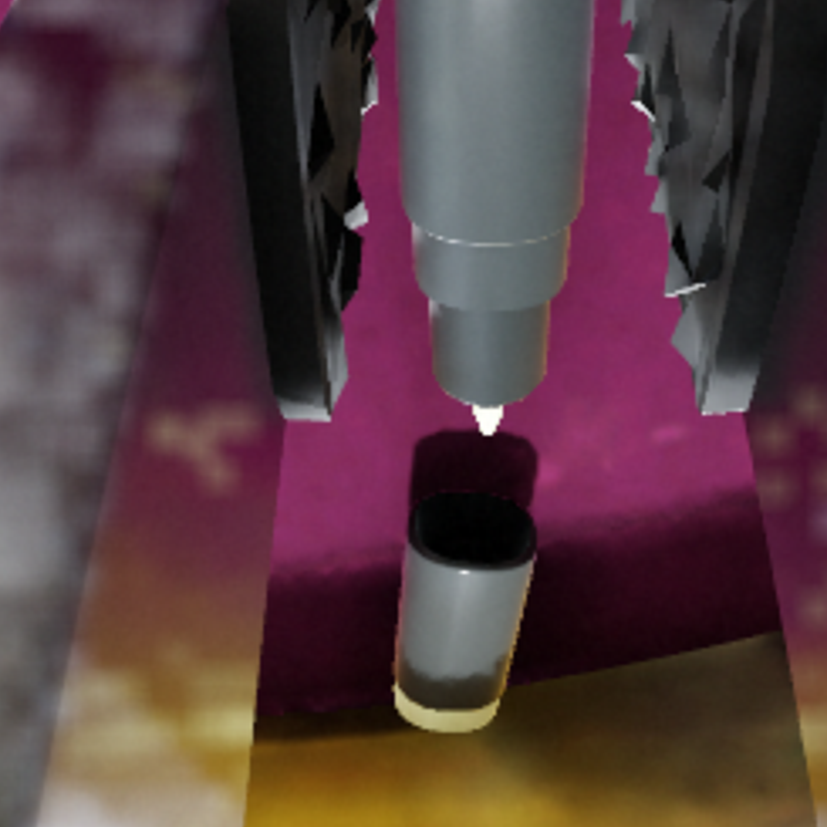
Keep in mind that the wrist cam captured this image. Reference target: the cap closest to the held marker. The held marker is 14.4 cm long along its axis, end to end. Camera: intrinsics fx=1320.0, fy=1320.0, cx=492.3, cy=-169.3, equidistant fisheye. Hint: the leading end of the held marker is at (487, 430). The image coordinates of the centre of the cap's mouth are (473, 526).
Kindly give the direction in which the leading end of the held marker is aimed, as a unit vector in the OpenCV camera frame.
[-0.01, 0.92, 0.39]
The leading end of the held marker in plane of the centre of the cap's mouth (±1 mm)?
no
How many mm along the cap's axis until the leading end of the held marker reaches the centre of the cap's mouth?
17.4 mm
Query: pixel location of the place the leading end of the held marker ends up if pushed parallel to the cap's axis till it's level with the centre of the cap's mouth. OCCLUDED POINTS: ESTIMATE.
(466, 567)
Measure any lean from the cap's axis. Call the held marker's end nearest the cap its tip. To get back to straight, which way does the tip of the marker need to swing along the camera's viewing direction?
Toward the camera
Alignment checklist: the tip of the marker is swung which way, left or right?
right
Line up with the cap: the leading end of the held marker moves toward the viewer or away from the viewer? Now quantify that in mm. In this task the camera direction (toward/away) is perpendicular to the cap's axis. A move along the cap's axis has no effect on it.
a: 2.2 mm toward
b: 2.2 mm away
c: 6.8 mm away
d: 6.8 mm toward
c
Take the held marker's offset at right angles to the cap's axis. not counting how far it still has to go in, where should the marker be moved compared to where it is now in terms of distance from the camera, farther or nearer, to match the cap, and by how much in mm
farther, 6.8 mm
